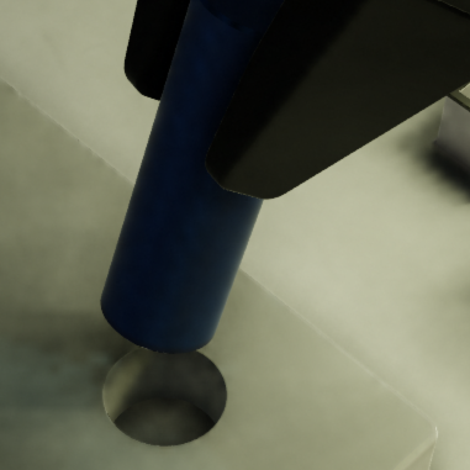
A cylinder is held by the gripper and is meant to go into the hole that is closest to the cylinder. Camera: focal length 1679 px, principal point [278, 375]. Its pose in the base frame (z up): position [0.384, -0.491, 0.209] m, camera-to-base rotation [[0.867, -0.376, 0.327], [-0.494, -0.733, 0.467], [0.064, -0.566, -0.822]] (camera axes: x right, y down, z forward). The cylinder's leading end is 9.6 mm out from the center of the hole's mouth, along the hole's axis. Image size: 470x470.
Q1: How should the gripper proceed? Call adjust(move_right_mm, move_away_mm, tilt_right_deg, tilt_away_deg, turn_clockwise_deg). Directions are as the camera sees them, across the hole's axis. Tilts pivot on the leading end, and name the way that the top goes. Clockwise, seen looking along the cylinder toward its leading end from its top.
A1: adjust(1.1, -6.1, -14, -14, 0)
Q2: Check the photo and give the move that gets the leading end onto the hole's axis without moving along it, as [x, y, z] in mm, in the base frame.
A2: [-2.0, -5.9, 0.0]
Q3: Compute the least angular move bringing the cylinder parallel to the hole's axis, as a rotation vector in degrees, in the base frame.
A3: [6, -19, 0]
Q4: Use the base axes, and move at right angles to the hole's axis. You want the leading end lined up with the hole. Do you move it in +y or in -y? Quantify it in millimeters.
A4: 6 mm -y
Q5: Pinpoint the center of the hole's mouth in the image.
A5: [164, 393]
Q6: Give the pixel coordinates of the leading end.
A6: [158, 315]
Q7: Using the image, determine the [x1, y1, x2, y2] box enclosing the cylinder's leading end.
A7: [99, 276, 215, 356]
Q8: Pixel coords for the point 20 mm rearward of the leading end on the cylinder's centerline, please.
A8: [197, 198]
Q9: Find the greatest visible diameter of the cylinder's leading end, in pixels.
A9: 119
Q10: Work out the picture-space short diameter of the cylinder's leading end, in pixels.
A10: 73
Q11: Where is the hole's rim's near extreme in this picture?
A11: [164, 445]
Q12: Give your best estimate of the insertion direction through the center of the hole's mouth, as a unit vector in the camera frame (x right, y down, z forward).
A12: [-0.06, 0.57, 0.82]
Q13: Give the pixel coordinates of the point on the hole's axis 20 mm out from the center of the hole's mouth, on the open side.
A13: [166, 305]
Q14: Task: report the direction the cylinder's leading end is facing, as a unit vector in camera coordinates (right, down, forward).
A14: [-0.29, 0.73, 0.62]
